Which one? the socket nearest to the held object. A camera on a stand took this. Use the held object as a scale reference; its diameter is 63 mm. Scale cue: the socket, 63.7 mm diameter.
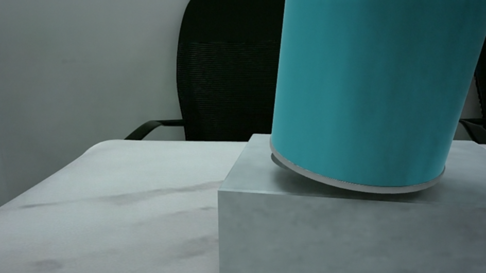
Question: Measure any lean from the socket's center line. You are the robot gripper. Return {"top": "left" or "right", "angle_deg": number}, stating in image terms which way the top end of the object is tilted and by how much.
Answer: {"top": "right", "angle_deg": 6}

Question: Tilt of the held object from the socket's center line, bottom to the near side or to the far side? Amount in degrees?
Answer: Far side, 8 deg

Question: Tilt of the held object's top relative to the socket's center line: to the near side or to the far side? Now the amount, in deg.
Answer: Near side, 8 deg

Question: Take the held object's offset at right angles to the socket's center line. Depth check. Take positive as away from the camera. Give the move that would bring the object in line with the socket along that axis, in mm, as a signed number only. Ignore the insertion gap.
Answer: +25.0

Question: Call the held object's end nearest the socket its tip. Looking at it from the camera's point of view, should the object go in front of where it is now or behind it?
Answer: behind

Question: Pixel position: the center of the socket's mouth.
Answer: (341, 157)

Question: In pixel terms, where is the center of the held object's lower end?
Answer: (351, 151)

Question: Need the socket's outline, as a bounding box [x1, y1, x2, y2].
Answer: [271, 140, 419, 182]

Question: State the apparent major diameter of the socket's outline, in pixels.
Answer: 149 px

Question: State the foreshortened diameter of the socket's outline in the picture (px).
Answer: 40 px

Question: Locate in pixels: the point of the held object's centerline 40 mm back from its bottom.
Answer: (372, 45)

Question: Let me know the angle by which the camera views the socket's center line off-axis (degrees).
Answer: 74 deg

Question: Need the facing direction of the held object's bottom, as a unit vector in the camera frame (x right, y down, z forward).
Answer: [-0.04, 0.91, 0.41]

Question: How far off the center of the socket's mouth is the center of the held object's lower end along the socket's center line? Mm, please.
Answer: 10.1 mm

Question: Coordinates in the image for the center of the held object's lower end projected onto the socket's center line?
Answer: (342, 136)

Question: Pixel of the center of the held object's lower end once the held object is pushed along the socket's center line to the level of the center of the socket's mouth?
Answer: (349, 176)
